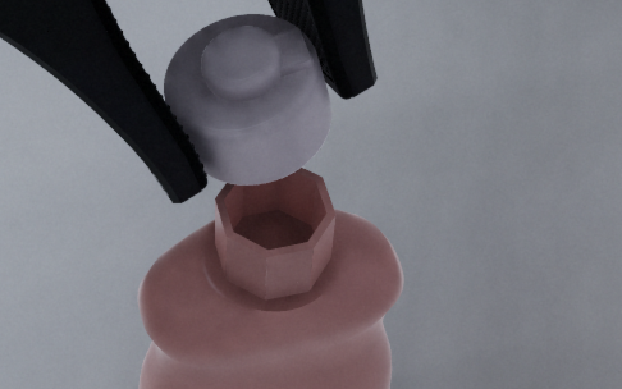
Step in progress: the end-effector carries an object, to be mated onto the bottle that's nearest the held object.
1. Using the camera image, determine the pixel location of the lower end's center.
(257, 124)
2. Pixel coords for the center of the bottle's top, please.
(274, 207)
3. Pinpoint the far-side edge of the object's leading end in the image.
(260, 64)
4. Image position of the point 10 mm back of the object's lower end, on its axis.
(244, 88)
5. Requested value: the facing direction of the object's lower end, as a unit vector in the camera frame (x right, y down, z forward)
[0.29, 0.60, 0.75]
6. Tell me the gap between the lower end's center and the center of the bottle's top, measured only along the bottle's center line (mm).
10.2
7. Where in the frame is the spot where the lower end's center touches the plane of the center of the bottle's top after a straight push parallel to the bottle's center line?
(256, 160)
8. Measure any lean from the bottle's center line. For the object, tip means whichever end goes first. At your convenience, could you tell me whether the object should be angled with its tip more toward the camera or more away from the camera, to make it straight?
Toward
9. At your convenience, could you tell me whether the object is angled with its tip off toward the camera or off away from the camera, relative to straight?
Away
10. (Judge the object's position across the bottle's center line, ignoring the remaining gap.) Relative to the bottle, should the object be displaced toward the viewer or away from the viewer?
Toward the viewer
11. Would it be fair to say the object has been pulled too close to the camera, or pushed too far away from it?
pushed
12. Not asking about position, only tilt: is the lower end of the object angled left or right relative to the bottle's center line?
Right
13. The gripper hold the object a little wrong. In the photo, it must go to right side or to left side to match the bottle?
Right side
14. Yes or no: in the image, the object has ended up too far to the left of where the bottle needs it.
Yes
